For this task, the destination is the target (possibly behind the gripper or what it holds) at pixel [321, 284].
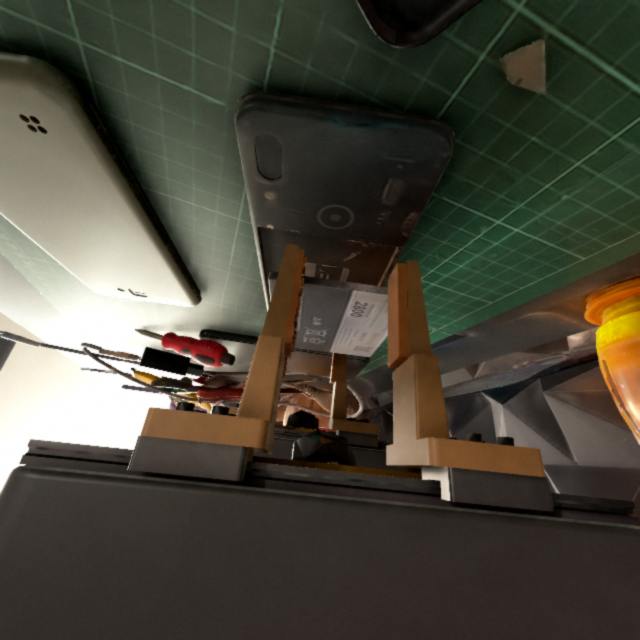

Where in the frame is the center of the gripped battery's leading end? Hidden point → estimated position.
[331, 320]
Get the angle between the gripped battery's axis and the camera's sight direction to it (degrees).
65
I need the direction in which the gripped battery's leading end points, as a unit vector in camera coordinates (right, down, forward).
[0.10, -0.90, 0.42]
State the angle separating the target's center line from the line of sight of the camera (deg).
59
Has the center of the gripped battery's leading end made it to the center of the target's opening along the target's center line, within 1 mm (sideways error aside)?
No
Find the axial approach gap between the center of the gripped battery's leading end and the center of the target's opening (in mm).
23
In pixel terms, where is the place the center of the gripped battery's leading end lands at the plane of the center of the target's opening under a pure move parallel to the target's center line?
[335, 282]
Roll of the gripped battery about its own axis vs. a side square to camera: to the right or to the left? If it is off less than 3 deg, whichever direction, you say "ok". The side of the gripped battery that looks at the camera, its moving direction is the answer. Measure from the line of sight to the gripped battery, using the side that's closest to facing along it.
Right
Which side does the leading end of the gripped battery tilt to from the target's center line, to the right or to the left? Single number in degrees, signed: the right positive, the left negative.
-1
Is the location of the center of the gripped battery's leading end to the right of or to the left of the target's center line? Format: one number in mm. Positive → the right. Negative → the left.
8
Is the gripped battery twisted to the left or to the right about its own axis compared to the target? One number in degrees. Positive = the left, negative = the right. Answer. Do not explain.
-1
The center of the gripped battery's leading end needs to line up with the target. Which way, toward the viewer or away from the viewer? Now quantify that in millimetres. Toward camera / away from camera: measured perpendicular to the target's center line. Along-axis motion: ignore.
4 mm away
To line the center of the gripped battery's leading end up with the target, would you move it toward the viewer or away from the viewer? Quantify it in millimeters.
4 mm away
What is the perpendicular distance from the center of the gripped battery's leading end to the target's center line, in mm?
9
